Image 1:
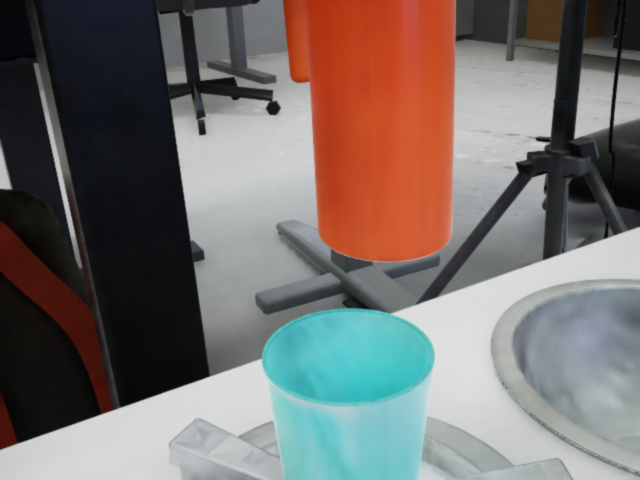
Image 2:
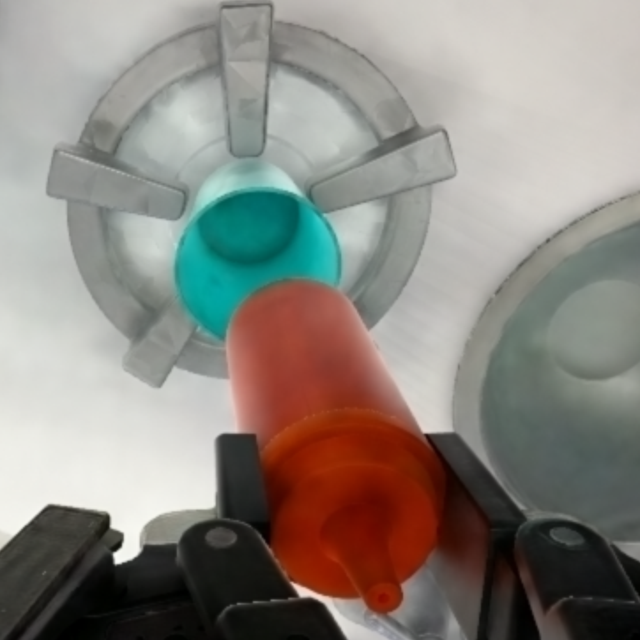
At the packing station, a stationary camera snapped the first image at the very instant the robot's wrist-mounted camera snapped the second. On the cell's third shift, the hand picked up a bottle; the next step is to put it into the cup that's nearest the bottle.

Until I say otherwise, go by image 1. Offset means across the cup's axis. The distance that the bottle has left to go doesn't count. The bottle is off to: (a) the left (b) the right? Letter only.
b
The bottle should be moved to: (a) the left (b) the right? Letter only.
a
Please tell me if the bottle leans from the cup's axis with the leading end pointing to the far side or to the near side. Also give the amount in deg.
1 deg to the far side
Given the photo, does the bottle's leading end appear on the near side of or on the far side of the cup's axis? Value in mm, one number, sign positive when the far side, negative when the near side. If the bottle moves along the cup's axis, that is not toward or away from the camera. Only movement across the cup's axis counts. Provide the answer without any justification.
2.8
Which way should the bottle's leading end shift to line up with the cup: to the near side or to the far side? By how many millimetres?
2.8 mm to the near side
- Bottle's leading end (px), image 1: (384,234)
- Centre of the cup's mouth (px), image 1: (347,350)
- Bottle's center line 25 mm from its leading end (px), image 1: (386,142)
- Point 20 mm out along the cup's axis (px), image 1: (345,288)
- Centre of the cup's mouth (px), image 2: (257,270)
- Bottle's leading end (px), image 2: (293,339)
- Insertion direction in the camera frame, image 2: [0.05, -0.43, 0.90]
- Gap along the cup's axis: 34.4 mm
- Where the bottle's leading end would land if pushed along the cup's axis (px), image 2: (283,296)
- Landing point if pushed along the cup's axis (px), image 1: (385,345)
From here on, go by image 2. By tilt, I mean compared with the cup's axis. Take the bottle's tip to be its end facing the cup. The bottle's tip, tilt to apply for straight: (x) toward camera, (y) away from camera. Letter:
y
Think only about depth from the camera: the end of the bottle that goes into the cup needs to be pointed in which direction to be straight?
Away from the camera
